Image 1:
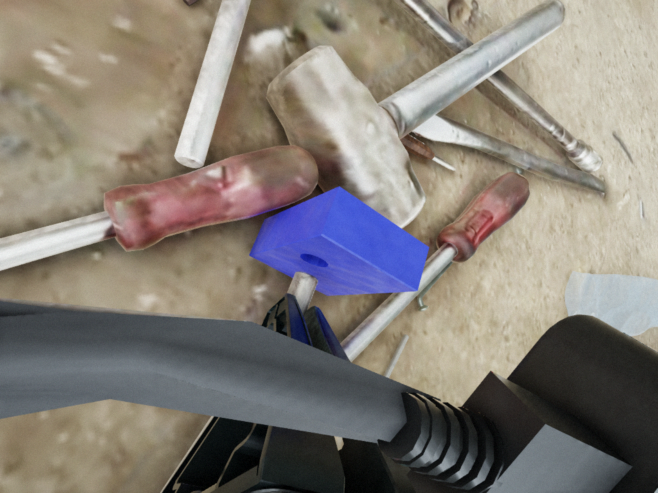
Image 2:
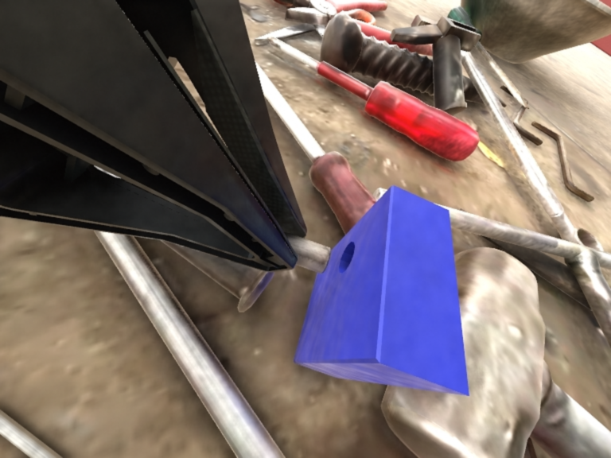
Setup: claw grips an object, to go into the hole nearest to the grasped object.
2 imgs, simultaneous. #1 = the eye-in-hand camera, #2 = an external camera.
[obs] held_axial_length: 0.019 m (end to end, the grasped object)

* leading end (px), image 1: (307, 275)
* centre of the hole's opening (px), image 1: (314, 260)
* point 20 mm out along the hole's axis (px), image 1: (296, 308)
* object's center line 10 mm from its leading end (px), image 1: (298, 298)
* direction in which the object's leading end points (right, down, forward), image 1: [0.34, -0.89, 0.29]
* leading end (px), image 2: (326, 260)
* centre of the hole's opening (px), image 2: (346, 257)
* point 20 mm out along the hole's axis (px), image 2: (293, 235)
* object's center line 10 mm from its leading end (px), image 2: (300, 251)
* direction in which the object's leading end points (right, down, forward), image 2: [0.94, 0.34, 0.05]
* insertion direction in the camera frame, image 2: [0.92, 0.38, 0.10]
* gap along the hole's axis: 5 mm
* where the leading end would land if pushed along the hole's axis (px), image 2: (340, 266)
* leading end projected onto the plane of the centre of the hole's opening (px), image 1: (311, 263)
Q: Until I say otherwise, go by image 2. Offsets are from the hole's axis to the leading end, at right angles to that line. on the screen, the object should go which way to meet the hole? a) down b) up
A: b
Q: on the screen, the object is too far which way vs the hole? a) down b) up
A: a
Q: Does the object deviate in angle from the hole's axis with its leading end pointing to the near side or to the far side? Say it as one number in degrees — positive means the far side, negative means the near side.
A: -2.7
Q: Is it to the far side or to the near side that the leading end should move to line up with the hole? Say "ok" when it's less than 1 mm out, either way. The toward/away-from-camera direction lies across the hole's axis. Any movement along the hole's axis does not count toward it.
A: near side
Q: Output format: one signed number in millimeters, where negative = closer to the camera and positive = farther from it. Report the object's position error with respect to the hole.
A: 3
